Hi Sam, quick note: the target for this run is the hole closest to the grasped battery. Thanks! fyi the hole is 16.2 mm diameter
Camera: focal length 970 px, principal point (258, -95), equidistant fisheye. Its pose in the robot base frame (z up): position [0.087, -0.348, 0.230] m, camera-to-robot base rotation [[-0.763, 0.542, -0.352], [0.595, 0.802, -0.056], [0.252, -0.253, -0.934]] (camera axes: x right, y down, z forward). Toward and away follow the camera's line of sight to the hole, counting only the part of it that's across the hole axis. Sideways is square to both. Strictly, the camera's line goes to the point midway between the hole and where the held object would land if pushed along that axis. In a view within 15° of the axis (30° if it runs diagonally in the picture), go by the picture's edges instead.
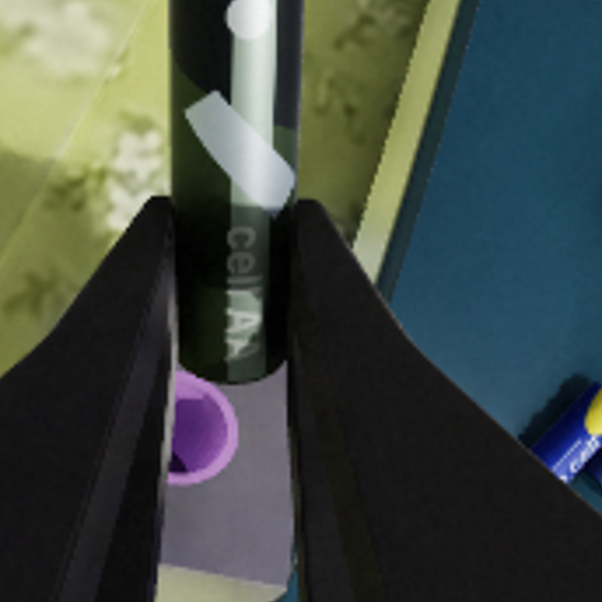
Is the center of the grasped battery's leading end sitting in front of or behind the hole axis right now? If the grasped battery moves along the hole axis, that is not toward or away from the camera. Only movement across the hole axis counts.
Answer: in front
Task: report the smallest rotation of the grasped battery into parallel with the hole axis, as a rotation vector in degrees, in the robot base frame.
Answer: [-24, 11, -7]
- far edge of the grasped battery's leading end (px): (252, 332)
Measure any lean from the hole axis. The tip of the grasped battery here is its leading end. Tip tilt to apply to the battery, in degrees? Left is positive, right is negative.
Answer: +21.4°
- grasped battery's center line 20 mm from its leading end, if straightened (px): (277, 279)
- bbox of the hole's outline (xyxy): [123, 380, 227, 474]
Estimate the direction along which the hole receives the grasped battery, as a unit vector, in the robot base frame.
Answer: [0.42, 0.43, -0.80]
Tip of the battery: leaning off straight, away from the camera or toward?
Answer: Toward
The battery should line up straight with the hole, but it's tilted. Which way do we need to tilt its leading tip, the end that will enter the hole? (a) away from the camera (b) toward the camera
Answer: a
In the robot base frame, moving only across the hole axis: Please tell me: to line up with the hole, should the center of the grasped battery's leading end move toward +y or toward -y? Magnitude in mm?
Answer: 2.8 mm -y
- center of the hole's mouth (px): (175, 426)
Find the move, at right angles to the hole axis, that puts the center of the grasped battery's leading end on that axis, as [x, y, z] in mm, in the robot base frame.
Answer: [-3.5, -2.8, -3.3]
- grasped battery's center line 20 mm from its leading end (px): (232, 222)
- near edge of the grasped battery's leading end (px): (207, 390)
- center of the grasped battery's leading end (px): (231, 360)
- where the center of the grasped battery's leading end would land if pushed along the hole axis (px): (173, 458)
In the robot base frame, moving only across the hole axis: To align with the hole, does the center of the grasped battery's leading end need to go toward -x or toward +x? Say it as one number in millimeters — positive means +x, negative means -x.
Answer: -3.5
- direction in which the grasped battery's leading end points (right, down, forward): [-0.02, 0.98, 0.21]
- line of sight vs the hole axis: 24.8°
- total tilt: 27.7°
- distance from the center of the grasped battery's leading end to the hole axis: 5.6 mm
